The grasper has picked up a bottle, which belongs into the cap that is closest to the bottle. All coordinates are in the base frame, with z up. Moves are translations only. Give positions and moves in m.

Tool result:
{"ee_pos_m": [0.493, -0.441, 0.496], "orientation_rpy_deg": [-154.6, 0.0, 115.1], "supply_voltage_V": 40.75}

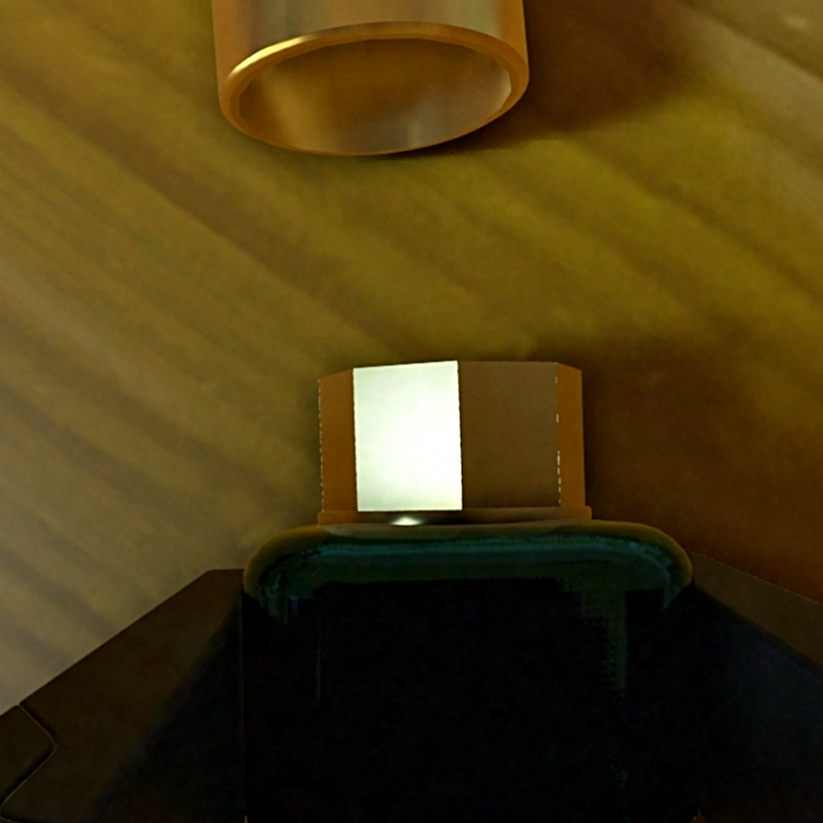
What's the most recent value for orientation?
[-154.6, 0.0, 115.1]
